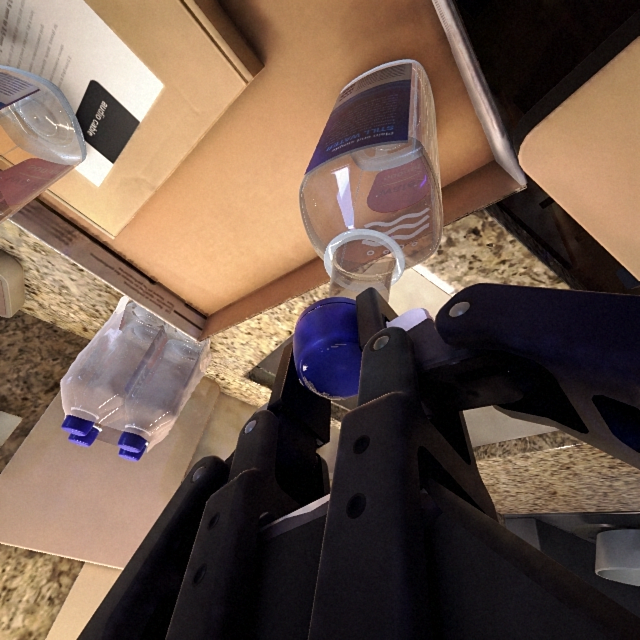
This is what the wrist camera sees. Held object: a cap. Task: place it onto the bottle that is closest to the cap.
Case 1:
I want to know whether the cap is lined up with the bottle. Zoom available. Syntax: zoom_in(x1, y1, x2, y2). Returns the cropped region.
zoom_in(240, 260, 410, 430)
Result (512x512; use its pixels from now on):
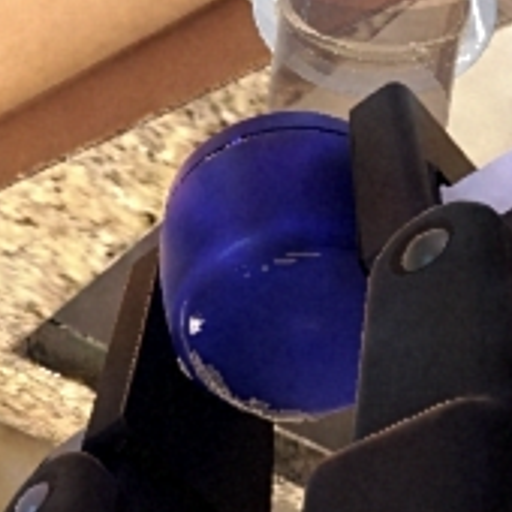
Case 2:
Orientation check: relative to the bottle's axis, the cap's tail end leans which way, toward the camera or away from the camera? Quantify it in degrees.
16° toward
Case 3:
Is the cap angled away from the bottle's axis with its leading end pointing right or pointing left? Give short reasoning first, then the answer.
Leading end at (285, 208)
20 mm back along its center line: (304, 325)
If it were straight, that would be at (256, 351)
The difference has a component of 42.1 px right
At about 9.29 px/mm, that's 42.1 / 9.29 = 4.5 mm
Its tail end leans asin(4.5 / 20) = 13° that way, so its leading end points left
Answer: left
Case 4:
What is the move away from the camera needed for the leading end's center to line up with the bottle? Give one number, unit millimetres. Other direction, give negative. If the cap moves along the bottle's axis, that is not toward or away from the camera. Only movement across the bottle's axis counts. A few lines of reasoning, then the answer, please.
Leading end at (285, 208), bottle at (355, 109)
Gap along the axis ≈ 13.5 mm
Pushed straight on, it lands at (302, 127)
Its miss has a component of 27.3 px away from the camera
Scale that way ≈ 5.28 px/mm
Offset = 27.3 / 5.28 = 5.2 mm
Answer: -5.2
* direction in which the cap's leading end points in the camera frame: [-0.06, -0.59, 0.80]
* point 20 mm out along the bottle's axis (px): (335, 236)
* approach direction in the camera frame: [0.19, -0.77, 0.61]
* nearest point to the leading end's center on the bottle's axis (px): (342, 192)
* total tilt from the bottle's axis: 21°
